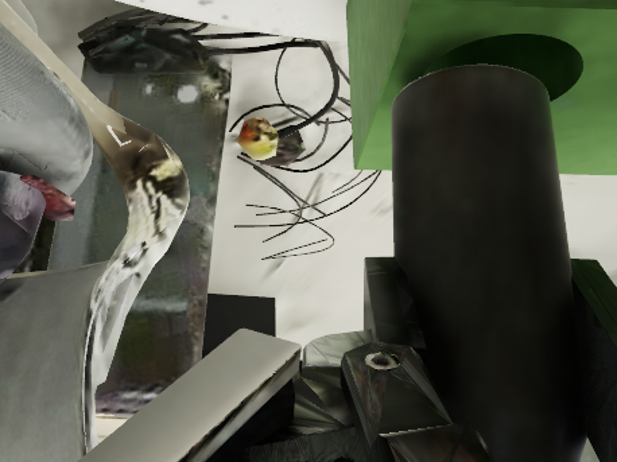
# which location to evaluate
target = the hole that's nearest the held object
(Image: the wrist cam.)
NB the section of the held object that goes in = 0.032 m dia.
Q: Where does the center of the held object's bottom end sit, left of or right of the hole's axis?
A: left
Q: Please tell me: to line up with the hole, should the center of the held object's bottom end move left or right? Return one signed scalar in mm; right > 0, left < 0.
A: 7.0
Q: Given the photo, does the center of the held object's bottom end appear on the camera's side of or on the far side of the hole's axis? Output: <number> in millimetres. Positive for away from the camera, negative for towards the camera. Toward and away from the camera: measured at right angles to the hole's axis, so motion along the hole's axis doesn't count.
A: -3.2
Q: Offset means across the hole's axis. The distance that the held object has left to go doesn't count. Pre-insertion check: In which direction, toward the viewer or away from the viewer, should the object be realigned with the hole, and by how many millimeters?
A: Away from the viewer, 3.2 mm
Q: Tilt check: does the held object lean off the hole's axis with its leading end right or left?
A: right
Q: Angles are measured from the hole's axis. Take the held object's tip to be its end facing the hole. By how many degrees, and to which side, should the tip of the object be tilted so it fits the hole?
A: 2° to the left
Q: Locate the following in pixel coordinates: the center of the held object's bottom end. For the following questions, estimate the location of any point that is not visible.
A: (468, 103)
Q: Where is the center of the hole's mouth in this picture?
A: (500, 78)
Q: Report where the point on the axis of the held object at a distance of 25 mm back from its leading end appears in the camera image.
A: (476, 215)
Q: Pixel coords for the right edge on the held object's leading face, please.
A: (549, 93)
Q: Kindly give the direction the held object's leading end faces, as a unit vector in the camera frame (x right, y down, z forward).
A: [0.03, -0.91, 0.40]
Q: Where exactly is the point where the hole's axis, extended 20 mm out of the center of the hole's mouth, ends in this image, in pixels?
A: (511, 164)
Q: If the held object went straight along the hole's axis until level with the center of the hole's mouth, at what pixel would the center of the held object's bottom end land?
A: (465, 76)
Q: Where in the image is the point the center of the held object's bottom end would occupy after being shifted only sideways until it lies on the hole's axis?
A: (504, 105)
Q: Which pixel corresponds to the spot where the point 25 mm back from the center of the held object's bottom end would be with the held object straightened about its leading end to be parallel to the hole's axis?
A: (480, 215)
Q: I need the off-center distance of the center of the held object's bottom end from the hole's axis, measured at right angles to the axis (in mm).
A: 7.7
